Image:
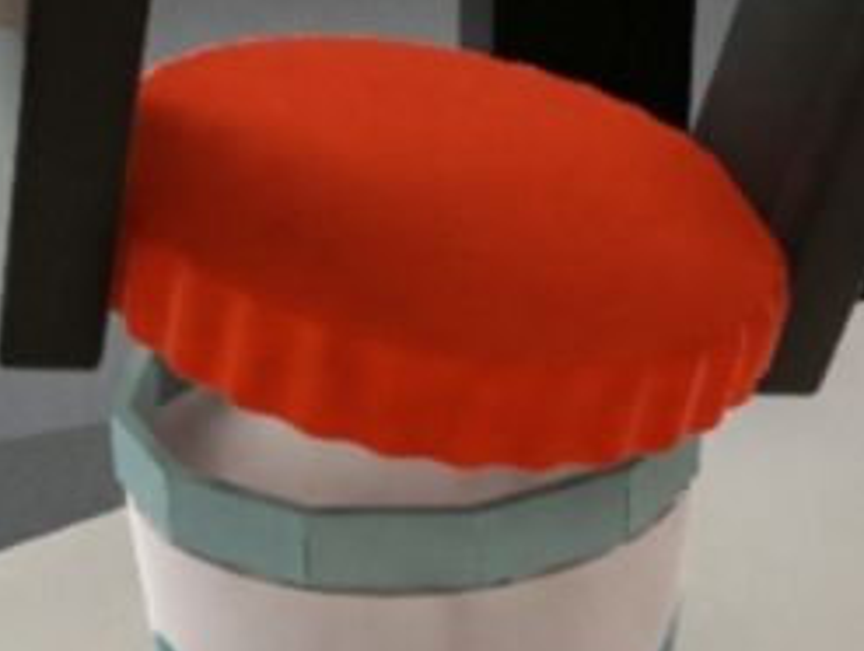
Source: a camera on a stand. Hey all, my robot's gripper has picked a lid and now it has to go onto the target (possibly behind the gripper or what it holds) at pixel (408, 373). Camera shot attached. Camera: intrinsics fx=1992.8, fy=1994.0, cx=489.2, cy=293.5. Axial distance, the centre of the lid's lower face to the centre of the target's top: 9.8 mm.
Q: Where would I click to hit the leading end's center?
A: (427, 272)
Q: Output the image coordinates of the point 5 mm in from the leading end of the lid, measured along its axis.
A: (440, 213)
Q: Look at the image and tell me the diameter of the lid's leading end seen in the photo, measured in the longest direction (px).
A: 705
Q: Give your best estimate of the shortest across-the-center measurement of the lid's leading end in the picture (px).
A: 338
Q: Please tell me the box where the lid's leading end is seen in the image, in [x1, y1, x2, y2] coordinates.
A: [72, 116, 766, 477]
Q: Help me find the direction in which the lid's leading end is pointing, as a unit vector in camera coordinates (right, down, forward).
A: [-0.20, 0.86, 0.48]
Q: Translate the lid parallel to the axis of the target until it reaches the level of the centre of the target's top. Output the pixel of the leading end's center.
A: (431, 390)
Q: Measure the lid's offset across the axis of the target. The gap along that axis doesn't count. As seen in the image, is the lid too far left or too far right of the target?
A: Too far right
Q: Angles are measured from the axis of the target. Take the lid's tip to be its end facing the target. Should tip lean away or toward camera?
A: toward
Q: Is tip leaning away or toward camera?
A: away
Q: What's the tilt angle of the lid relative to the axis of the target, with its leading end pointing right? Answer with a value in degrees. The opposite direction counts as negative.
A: -12
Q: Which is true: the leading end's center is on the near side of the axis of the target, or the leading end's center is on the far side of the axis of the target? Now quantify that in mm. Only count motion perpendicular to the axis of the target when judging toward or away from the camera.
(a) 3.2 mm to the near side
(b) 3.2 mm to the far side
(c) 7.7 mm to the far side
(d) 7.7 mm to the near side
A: a
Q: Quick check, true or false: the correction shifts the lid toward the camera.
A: False
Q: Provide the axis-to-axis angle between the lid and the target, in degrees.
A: 14
